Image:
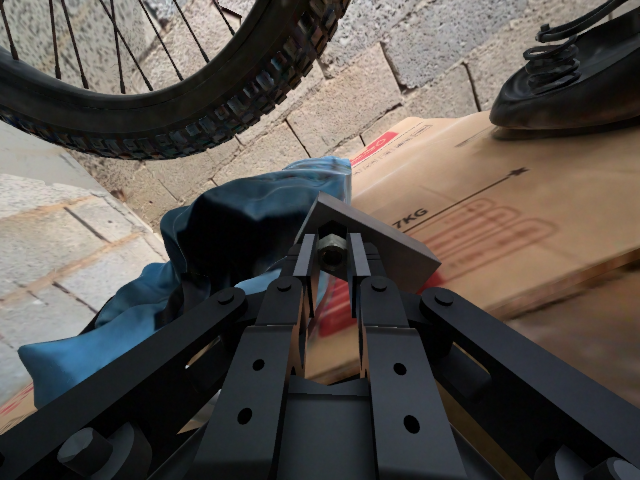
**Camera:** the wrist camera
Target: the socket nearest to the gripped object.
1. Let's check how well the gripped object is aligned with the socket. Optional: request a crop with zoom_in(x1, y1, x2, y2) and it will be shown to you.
zoom_in(290, 180, 390, 280)
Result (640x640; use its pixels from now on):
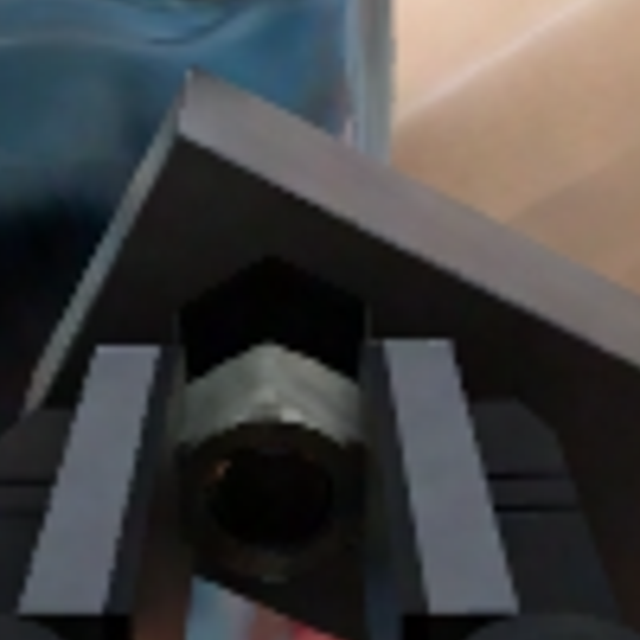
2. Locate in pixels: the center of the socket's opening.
[272, 359]
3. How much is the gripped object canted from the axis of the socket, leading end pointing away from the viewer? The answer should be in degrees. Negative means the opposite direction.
-4
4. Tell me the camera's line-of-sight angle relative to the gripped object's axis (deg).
31
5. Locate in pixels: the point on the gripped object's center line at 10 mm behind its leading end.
[270, 493]
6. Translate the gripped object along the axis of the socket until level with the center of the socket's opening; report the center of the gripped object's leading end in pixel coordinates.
[269, 379]
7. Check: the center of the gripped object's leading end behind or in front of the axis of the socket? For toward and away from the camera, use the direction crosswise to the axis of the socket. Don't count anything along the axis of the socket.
behind
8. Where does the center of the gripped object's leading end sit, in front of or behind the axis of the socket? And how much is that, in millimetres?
1.9 mm behind
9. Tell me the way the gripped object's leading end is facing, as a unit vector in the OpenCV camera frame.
[0.05, -0.48, 0.87]
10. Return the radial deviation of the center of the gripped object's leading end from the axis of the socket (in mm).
2.0
